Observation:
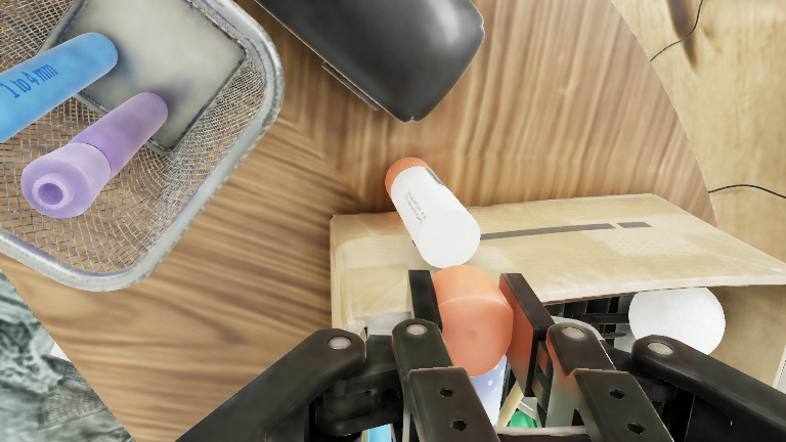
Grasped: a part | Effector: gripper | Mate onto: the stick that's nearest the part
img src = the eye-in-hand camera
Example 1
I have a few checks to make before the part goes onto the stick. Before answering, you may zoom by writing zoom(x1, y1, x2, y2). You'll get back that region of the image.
zoom(280, 140, 520, 380)
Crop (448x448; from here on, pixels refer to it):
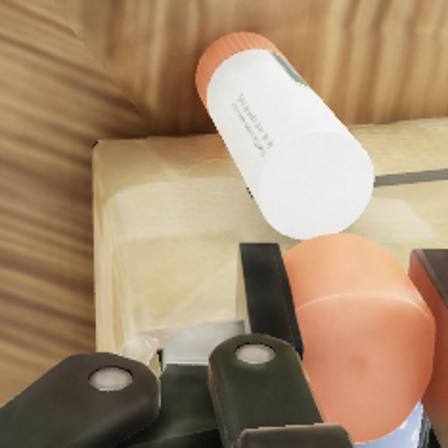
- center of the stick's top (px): (316, 186)
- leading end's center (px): (336, 305)
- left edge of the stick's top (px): (257, 191)
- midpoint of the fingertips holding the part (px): (339, 297)
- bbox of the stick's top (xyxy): [257, 131, 374, 240]
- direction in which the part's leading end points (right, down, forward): [-0.01, -0.23, 0.97]
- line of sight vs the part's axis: 24 deg
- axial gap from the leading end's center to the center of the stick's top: 39.3 mm
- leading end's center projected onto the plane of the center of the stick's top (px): (282, 211)
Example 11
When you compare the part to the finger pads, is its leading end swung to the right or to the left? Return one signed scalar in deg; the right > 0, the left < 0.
2
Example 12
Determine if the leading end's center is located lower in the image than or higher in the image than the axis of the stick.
lower
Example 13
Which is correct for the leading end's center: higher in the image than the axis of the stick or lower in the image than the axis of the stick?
lower
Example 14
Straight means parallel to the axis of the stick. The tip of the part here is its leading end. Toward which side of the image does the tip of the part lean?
Right
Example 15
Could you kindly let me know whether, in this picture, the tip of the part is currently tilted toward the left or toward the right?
The tip is tilted toward the right.
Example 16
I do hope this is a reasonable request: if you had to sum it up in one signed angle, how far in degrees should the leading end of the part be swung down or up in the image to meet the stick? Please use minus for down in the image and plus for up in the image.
+9°
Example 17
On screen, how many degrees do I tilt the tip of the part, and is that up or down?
9°, up
